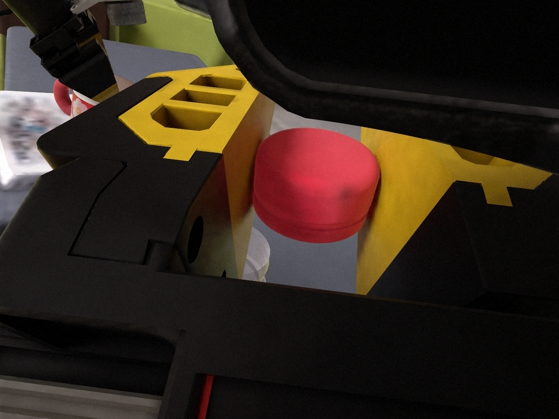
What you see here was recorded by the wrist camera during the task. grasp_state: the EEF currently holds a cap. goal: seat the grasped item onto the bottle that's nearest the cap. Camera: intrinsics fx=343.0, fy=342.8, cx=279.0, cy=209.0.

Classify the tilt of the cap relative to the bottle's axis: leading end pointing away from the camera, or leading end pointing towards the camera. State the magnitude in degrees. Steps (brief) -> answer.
If it were straight, the cap would be seen about 59° from end-on
It's seen about 54° from end-on
Its tail end leans 59 - 54 = 5° towards the camera, so its leading end points away from the camera
Final answer: Away, 5°
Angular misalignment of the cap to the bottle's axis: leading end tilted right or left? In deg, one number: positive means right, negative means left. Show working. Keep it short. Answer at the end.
Leading end at (309, 205)
10 mm back along its center line: (314, 174)
If it were straight, that would be at (322, 175)
The difference has a component of 7.0 px left
At about 3.84 px/mm, that's 7.0 / 3.84 = 1.8 mm
Its tail end leans asin(1.8 / 10) = 10° that way, so its leading end points right
Final answer: +10
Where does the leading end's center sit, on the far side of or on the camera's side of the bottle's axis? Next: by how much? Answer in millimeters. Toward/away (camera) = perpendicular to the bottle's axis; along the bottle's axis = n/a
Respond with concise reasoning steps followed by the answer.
Leading end at (309, 205), bottle at (229, 250)
Gap along the axis ≈ 30.9 mm
Pushed straight on, it lands at (277, 279)
Its miss has a component of 11.1 px towards the camera
Scale that way ≈ 2.11 px/mm
Offset = 11.1 / 2.11 = 5.3 mm
Final answer: Camera's side, 5.3 mm
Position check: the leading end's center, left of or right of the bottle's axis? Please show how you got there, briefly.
Leading end at (309, 205), bottle at (229, 250)
Gap along the axis ≈ 30.9 mm
Pushed straight on, it lands at (277, 279)
Its miss has a component of 54.7 px right
Scale that way ≈ 3.0 px/mm
Offset = 54.7 / 3.0 = 18.2 mm
Final answer: Right
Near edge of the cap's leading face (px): (302, 242)
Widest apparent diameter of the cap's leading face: 114 px
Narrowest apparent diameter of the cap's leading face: 67 px
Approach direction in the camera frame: [-0.29, 0.78, 0.56]
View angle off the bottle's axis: 47°
